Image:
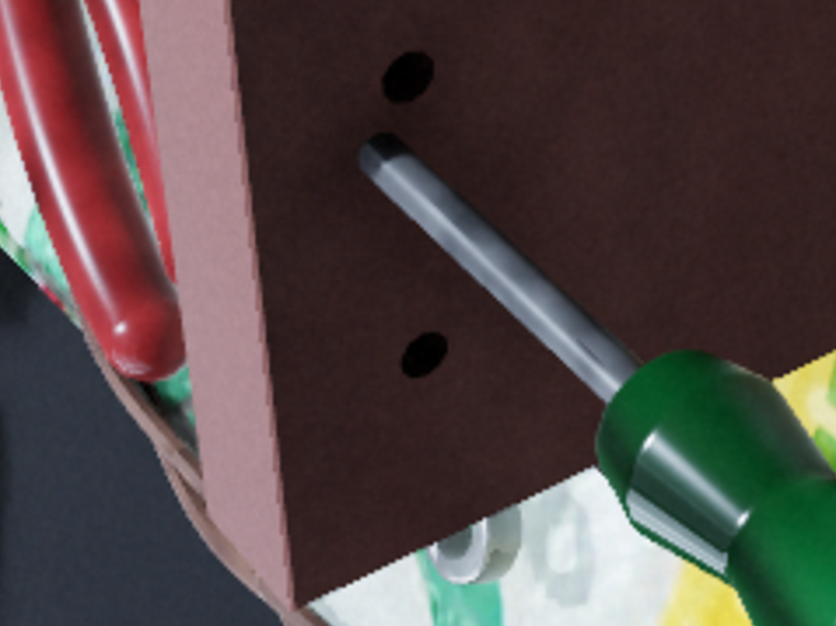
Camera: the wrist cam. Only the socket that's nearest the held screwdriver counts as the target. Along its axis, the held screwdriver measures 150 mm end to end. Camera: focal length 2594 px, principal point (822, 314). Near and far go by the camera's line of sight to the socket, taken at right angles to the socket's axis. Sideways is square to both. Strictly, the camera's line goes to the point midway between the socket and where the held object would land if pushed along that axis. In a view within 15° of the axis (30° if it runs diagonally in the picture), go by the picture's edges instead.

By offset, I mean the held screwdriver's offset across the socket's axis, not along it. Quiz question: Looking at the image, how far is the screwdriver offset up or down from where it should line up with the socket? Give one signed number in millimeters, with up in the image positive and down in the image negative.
-7.7 mm
